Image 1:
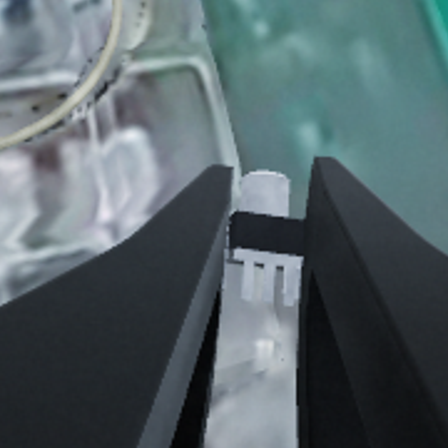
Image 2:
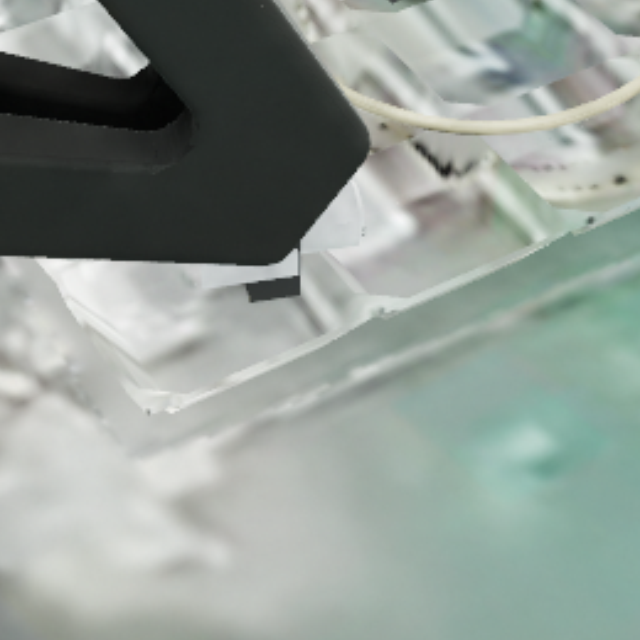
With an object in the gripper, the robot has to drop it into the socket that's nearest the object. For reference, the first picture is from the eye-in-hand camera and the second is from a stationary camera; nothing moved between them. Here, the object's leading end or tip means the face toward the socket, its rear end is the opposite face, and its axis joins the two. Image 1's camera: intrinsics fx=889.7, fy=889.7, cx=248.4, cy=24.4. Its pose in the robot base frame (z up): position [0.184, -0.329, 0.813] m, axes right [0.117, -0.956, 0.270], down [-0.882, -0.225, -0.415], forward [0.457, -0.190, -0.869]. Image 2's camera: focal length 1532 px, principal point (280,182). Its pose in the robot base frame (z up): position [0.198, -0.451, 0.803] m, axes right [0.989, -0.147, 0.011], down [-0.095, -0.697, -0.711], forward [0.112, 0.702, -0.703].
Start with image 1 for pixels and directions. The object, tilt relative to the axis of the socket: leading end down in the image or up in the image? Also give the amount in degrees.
up, 1 degree

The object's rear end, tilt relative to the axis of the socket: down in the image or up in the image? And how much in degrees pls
down, 1 degree

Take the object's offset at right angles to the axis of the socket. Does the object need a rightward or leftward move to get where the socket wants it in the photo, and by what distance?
Leftward, 5 mm

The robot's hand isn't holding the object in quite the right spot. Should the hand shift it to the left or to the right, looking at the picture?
It should shift it to the left.

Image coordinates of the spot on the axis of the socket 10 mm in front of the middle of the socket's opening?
(216,276)

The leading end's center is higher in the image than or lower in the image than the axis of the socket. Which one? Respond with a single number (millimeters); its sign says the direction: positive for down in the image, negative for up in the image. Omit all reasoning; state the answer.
-4

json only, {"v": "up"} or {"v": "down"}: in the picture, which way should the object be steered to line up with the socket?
{"v": "down"}

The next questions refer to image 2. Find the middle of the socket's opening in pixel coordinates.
(213,296)

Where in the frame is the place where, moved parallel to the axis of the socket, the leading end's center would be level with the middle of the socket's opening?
(264,326)

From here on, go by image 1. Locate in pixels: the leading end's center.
(251,248)

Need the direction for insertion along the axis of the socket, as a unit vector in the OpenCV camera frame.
[-0.27, 0.41, 0.87]

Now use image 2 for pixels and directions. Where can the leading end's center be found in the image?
(264,259)

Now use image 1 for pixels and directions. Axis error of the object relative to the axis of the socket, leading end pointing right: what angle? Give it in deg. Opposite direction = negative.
0

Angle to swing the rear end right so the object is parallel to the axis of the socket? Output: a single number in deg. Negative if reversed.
0

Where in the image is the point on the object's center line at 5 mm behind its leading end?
(262,241)

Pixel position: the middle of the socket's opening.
(199,288)

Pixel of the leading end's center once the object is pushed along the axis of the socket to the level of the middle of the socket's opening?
(233,261)

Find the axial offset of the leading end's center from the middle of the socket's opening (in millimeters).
9 mm
